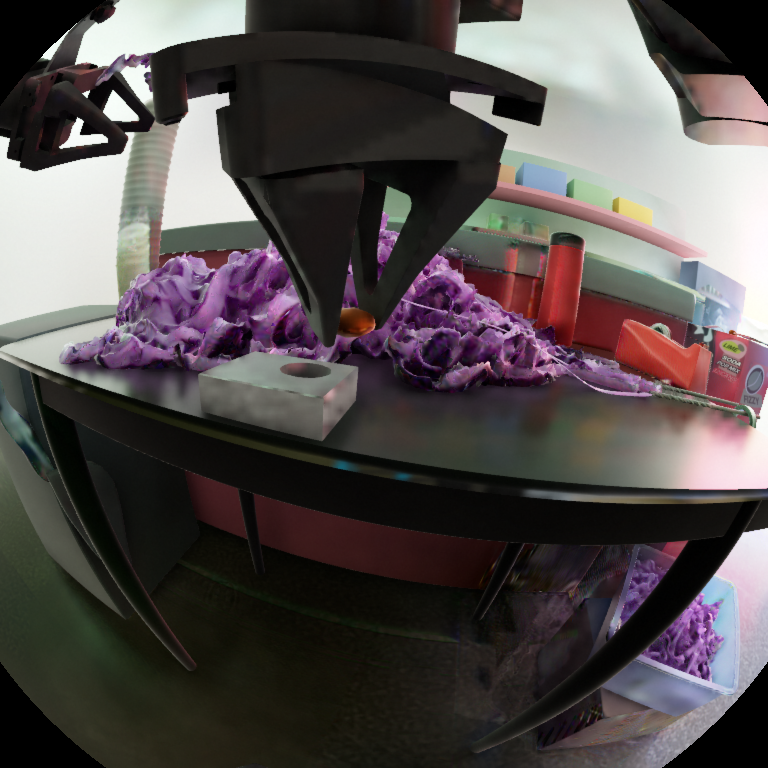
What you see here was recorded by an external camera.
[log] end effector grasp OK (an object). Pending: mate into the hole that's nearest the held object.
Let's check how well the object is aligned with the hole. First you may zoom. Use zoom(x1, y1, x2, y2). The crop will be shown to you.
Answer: zoom(200, 250, 430, 480)
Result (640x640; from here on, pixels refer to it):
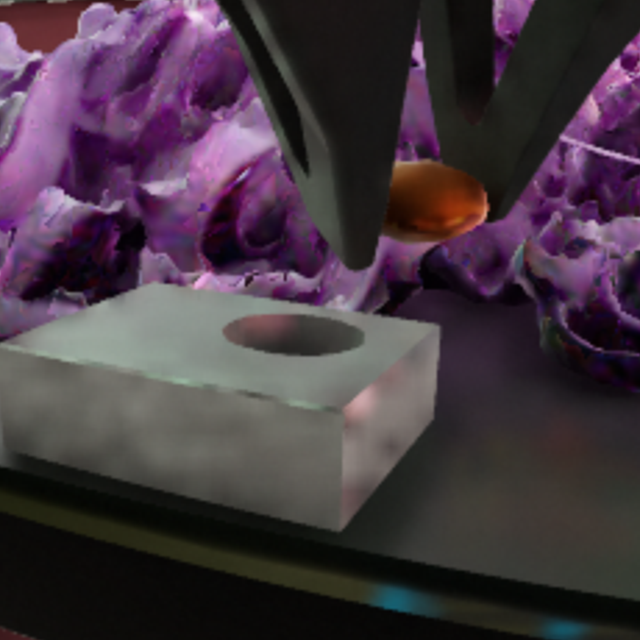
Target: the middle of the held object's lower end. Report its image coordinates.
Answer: [409, 243]
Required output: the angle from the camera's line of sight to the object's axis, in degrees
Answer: 77
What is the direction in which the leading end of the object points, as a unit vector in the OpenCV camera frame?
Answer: [-0.09, 0.93, 0.35]
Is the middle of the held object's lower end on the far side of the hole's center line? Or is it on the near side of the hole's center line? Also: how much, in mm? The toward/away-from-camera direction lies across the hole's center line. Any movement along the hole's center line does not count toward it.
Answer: 7.5 mm to the near side
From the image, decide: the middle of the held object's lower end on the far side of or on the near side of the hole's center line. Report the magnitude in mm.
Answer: 7.5 mm to the near side
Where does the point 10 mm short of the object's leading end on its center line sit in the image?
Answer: [413, 176]
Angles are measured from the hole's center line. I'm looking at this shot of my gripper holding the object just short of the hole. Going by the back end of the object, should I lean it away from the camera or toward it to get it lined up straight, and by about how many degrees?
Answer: Away from the camera, 2°
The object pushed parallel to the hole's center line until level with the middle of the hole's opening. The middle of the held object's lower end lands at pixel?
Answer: [401, 352]
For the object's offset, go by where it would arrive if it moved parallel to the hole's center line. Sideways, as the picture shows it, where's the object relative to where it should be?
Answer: Too far right
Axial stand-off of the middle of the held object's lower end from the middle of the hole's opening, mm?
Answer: 16.9 mm
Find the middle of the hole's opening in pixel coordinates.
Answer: [293, 332]
